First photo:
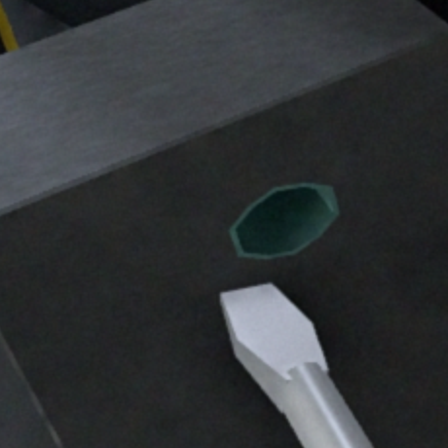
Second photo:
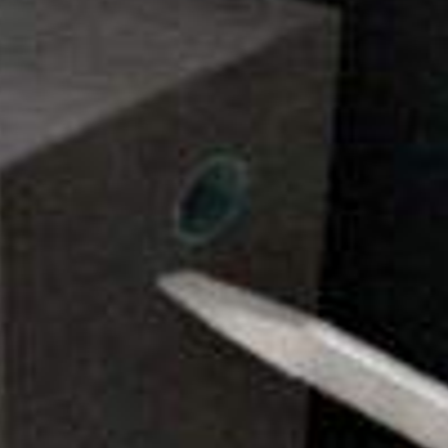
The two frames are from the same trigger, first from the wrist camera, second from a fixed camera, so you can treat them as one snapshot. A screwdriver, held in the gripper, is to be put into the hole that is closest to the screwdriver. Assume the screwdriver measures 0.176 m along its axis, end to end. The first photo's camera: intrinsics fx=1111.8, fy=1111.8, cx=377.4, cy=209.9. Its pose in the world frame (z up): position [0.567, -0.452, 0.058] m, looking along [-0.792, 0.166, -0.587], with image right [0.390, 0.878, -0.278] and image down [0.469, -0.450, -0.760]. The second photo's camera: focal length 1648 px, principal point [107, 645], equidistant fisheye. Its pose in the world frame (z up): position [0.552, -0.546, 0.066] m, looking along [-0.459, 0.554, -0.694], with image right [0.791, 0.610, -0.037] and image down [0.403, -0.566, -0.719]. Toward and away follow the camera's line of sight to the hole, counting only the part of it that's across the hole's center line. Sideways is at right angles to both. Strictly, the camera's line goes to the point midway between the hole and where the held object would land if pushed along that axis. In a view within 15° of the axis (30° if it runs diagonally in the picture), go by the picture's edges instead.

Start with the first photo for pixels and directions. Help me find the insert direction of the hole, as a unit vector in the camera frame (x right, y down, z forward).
[-0.39, -0.47, 0.79]

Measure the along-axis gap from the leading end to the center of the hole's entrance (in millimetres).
1 mm

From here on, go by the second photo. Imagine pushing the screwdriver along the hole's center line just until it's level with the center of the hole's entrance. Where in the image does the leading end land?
[169, 276]

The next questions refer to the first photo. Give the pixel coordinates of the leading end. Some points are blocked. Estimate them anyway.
[245, 291]

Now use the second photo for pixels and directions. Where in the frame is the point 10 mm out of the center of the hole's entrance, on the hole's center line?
[309, 232]

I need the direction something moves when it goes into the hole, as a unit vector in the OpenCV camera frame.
[-0.79, -0.40, 0.46]

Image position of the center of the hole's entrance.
[210, 198]

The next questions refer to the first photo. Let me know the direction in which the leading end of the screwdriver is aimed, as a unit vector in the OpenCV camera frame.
[-0.45, -0.58, 0.68]

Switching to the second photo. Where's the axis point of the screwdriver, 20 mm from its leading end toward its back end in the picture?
[374, 384]

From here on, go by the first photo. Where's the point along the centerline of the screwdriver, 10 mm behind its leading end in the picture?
[286, 360]

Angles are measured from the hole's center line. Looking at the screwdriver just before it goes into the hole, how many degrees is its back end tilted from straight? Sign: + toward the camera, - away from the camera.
-10°

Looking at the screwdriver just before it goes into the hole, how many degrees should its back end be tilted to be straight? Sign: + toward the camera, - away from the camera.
+10°

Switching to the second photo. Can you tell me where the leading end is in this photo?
[174, 278]

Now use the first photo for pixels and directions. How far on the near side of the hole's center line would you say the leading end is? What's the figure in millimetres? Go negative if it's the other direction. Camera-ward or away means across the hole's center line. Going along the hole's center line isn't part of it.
-4

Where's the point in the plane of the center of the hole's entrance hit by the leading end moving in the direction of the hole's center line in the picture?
[243, 288]

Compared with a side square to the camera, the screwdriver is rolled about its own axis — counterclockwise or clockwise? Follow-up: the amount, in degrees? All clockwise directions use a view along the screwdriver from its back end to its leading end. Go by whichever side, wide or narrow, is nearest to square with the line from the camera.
Clockwise, 27°

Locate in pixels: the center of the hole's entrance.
[285, 221]

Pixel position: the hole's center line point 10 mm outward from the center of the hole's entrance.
[322, 275]

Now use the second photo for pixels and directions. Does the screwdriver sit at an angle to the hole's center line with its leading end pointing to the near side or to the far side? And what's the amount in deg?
Near side, 7°

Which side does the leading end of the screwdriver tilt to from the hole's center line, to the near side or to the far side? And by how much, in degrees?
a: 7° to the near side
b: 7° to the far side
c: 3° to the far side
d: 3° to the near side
a

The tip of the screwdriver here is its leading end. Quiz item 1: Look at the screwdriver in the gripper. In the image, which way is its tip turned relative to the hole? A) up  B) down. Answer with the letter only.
A

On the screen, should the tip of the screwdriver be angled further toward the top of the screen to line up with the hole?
No
